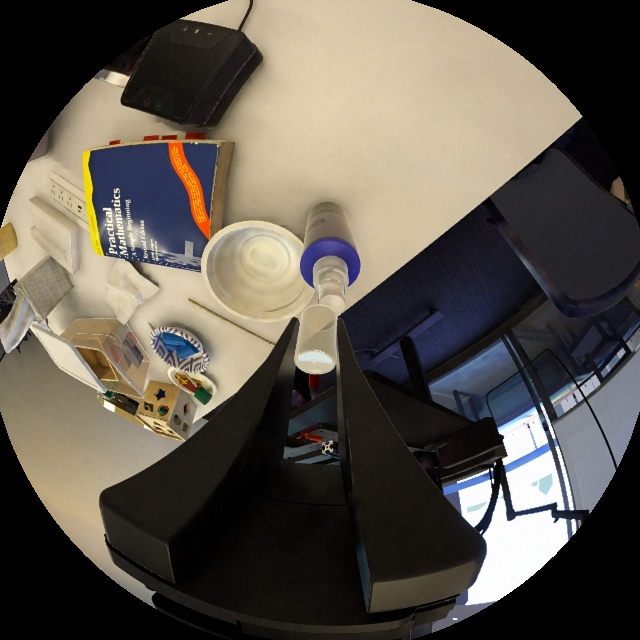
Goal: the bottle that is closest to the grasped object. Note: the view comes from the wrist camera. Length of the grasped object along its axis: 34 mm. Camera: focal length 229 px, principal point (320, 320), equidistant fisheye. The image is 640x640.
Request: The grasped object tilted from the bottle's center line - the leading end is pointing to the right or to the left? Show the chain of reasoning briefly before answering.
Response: Leading end at (319, 318)
30 mm back along its center line: (315, 357)
If it were straight, that would be at (318, 357)
The difference has a component of 3.5 px to the left
At about 1.93 px/mm, that's 3.5 / 1.93 = 1.8 mm
Its back end leans asin(1.8 / 30) = 3° that way, so its leading end points to the right
So: right

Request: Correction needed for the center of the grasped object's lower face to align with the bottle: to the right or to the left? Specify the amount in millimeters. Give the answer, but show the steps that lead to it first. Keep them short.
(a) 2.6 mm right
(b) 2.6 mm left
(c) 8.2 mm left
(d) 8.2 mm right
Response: Leading end at (319, 318), bottle at (332, 305)
Gap along the axis ≈ 12.6 mm
Pushed straight on, it lands at (319, 305)
Its miss has a component of 12.5 px to the left
Scale that way ≈ 1.53 px/mm
Offset = 12.5 / 1.53 = 8.2 mm
So: d

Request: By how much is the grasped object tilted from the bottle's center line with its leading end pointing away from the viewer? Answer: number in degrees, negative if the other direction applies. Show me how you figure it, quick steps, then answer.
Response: Leading end at (319, 318)
30 mm back along its center line: (315, 357)
If it were straight, that would be at (318, 357)
The difference has a component of 0.3 px away from the viewer
At about 1.2 px/mm, that's 0.3 / 1.2 = 0.2 mm
Its back end leans asin(0.2 / 30) = 0° that way
So: 0

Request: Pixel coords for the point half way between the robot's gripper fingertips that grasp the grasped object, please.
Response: (316, 320)

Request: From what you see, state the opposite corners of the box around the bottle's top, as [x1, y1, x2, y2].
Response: [318, 295, 345, 315]

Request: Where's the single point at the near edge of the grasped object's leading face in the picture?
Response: (318, 304)

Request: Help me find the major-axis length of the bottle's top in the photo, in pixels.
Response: 26 px

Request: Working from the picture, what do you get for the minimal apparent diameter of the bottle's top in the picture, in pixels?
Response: 21 px

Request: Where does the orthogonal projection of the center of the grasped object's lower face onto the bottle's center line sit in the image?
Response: (332, 318)
